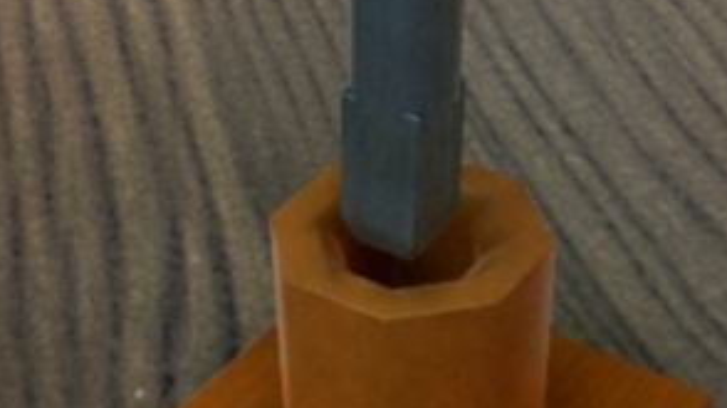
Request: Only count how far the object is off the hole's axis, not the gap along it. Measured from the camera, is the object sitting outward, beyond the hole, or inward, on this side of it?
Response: Inward
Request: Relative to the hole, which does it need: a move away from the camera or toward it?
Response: away
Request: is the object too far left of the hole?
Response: yes
